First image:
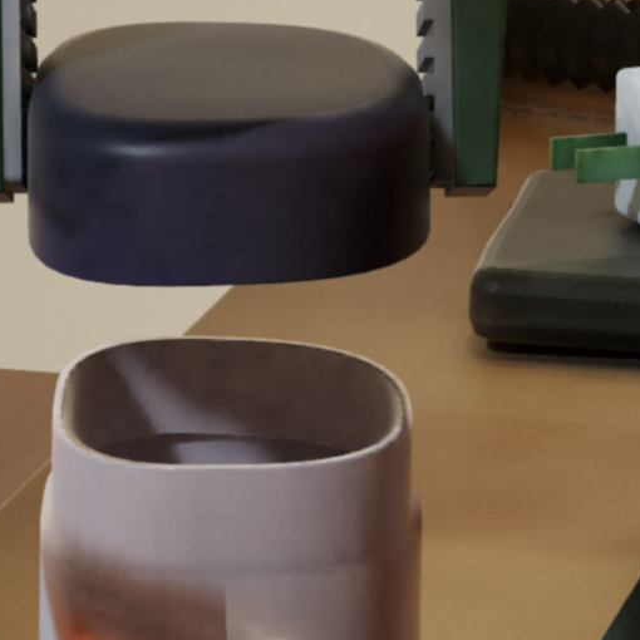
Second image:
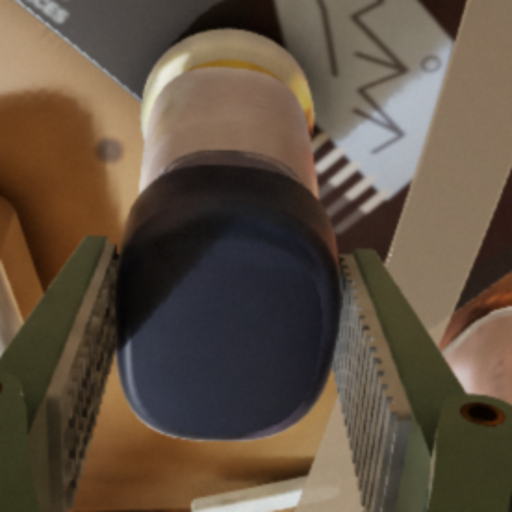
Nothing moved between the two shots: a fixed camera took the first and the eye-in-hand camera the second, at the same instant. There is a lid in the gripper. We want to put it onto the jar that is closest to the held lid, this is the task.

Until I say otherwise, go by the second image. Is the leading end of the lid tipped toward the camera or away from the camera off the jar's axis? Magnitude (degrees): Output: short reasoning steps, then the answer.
If it were straight, the lid would be seen about 37° from end-on
It's seen about 38° from end-on
Its tail end leans 38 - 37 = 1° away from the camera, so its leading end points toward the camera
Answer: toward, 1°
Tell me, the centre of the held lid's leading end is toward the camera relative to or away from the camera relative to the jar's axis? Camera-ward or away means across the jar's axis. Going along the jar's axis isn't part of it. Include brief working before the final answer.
The second image: leading end at (227,290), jar at (228,252)
The first image: leading end at (230,219), jar at (233,397)
Let g be the gap along the axis, d the offset away from the second image's camera, and s the offset to the right in the second image
s ≈ -0.2 mm
In the second image it looks 7.9 mm out along the axis: 0.57 g + 0.82 d = 7.9
In the first image it looks 20.2 mm out along the axis: 0.96 g - 0.27 d + 0.02 s = 20.2
Solving: g = 19.9 mm, d = -4.2 mm
Answer: toward
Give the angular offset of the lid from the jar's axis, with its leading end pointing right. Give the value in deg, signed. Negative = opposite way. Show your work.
Leading end at (227,290)
10 mm back along its center line: (227,320)
If it were straight, that would be at (227,320)
The difference has a component of 0.4 px left
At about 4.96 px/mm, that's 0.4 / 4.96 = 0.1 mm
Its tail end leans asin(0.1 / 10) = 1° that way, so its leading end points right
Answer: 1
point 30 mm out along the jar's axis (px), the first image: (235,139)
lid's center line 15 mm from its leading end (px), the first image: (230,90)
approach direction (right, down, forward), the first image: [-0.01, 0.97, 0.25]
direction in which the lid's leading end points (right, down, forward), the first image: [-0.01, 0.97, 0.26]
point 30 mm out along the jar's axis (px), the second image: (229,337)
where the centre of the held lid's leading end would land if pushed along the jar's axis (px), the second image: (227,237)
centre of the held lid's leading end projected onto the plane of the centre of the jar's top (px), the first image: (228,387)
